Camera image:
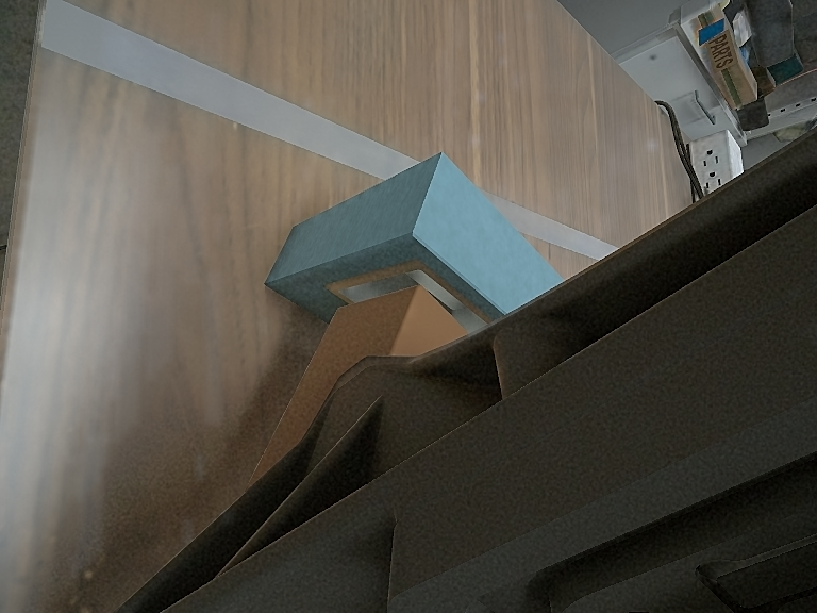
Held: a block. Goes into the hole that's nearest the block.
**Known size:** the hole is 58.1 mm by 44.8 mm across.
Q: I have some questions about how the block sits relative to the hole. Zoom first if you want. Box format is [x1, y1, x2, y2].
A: [260, 80, 630, 450]
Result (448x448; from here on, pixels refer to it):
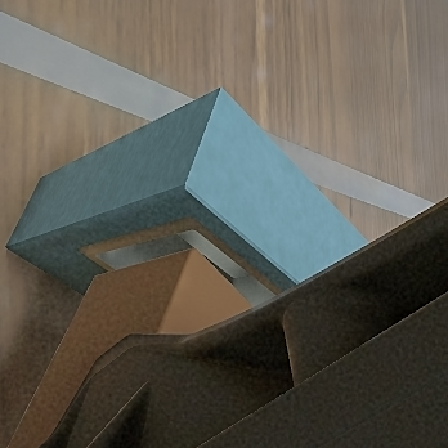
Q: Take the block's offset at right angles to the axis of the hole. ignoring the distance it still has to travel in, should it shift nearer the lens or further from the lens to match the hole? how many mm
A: further from the lens, 5.7 mm
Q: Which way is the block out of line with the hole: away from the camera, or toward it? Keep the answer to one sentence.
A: It is out of line toward the camera.
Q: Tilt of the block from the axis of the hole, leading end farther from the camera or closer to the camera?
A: Farther
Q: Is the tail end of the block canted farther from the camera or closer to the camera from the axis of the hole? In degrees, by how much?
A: Closer, 8°
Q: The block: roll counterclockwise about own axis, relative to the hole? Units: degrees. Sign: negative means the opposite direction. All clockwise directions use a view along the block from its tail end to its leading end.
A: -2
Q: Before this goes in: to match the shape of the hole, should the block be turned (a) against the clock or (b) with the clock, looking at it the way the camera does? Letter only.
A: a
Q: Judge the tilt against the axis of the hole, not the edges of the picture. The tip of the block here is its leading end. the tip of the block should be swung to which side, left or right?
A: left
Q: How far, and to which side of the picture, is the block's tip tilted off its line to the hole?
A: 2° to the right
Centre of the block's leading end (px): (200,316)
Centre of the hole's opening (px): (207,293)
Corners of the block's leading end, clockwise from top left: (94,273), (195,244), (307,359), (205,368)
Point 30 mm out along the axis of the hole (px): (177,386)
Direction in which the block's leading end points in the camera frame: [0.32, -0.78, 0.54]
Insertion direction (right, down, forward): [0.30, -0.86, 0.41]
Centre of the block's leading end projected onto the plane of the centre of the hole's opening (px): (210,286)
